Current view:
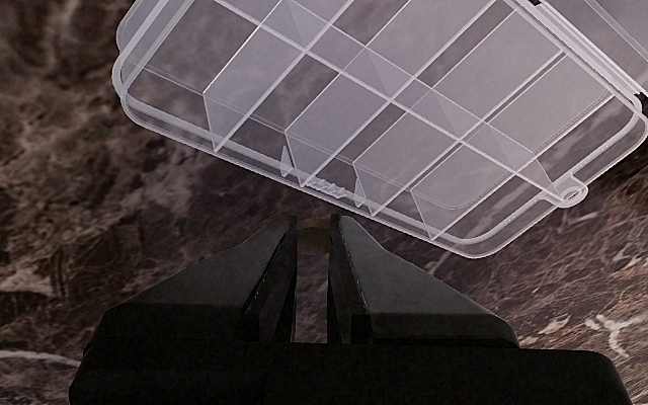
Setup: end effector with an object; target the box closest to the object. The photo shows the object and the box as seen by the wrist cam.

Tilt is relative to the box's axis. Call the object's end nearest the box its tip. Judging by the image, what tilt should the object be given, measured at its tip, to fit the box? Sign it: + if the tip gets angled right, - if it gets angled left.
-15°
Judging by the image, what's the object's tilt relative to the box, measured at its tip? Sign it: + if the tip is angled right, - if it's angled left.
15°
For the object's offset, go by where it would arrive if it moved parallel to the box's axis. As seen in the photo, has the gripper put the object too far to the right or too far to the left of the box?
It has put it too far to the left.
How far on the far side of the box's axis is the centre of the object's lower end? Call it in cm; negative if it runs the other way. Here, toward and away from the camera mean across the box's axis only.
1.05
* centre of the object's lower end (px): (314, 227)
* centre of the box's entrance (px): (380, 164)
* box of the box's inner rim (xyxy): [302, 102, 457, 215]
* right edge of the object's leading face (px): (338, 224)
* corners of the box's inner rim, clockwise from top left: (302, 187), (390, 102), (457, 141), (371, 215)
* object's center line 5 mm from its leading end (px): (314, 244)
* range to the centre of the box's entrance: 16.5 cm
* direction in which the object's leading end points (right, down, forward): [0.02, -0.78, 0.62]
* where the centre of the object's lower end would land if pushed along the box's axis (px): (311, 217)
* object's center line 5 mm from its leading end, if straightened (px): (319, 243)
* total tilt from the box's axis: 15°
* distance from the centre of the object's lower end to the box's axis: 2.28 cm
